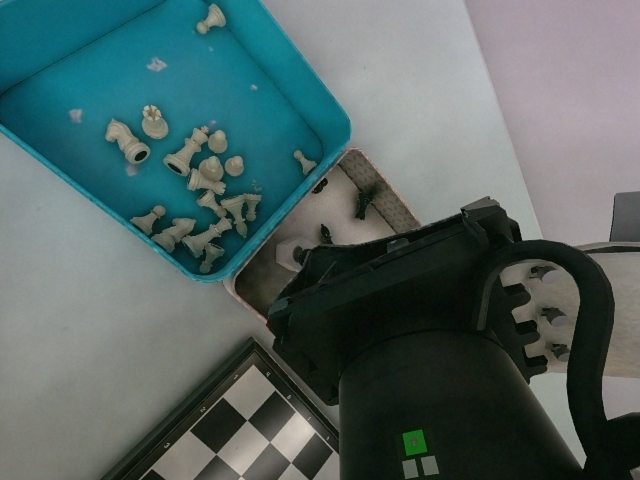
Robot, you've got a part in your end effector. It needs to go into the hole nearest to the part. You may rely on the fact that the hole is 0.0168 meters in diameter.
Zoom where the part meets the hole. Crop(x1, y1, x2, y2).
crop(220, 210, 320, 310)
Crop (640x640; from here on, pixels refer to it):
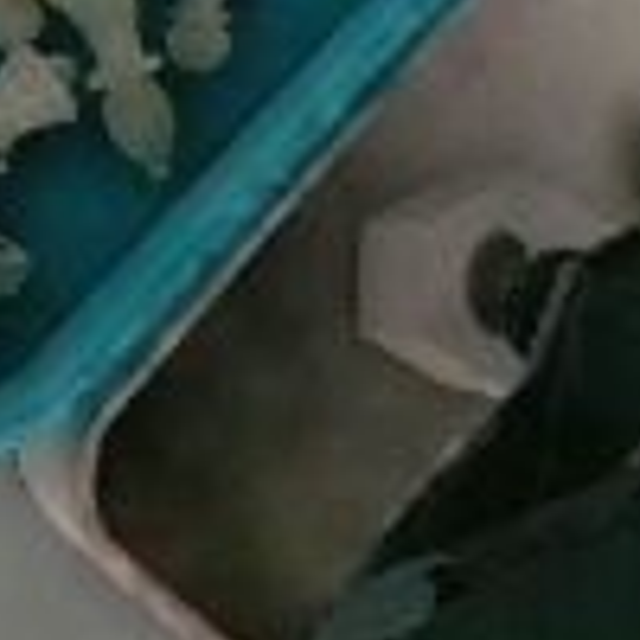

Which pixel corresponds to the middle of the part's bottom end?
(556, 310)

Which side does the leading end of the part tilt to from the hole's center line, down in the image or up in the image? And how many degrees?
Hard to tell from this view: probably between 11° up and 23° down. A closer look or another angle would help.

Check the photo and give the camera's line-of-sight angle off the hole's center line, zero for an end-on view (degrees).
23°

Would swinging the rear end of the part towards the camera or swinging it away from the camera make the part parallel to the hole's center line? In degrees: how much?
Unclear from this view: somewhere between 16° towards and 18° away. A closer look or another angle would help.

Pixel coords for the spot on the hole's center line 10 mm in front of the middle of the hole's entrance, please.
(550, 283)

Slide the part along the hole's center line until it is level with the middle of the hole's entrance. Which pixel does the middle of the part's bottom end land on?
(488, 304)

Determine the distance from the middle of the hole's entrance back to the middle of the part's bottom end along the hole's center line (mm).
22.8 mm

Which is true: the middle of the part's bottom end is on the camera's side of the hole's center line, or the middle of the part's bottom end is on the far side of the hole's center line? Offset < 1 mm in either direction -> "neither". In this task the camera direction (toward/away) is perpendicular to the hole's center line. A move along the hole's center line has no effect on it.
camera's side

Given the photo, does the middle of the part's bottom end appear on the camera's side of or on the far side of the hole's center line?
camera's side

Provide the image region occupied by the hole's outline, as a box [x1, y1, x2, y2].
[464, 221, 577, 343]

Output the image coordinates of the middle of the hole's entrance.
(521, 282)

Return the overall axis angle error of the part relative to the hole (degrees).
4°
